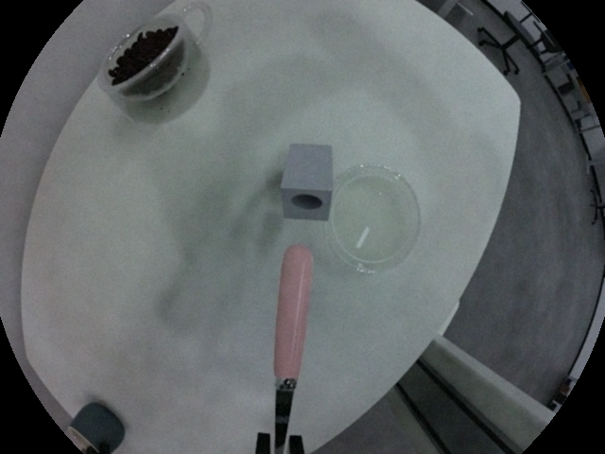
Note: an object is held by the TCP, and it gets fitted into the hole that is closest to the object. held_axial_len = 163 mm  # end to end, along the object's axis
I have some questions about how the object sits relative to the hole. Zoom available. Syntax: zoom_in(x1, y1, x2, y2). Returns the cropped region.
zoom_in(210, 160, 440, 390)
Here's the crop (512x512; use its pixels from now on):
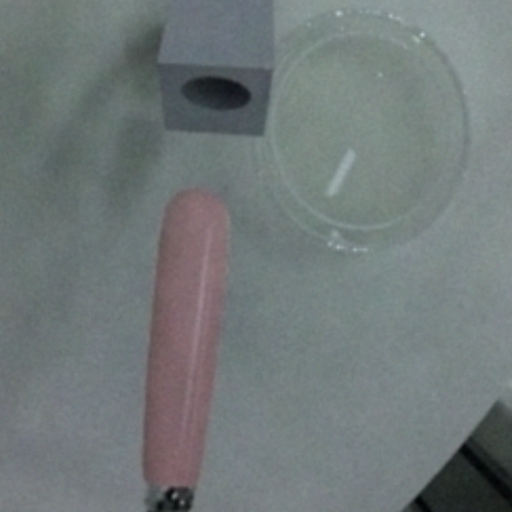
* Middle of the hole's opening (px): (216, 93)
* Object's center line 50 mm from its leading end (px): (175, 419)
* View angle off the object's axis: 72.5°
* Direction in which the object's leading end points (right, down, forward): [0.09, -0.92, 0.38]
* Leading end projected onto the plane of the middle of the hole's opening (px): (207, 108)

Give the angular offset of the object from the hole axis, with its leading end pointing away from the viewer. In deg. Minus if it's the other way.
-12.8

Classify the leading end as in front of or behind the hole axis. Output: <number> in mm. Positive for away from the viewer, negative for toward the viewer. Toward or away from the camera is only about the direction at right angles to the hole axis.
5.7

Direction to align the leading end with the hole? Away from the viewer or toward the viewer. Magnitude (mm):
Toward, 5.7 mm
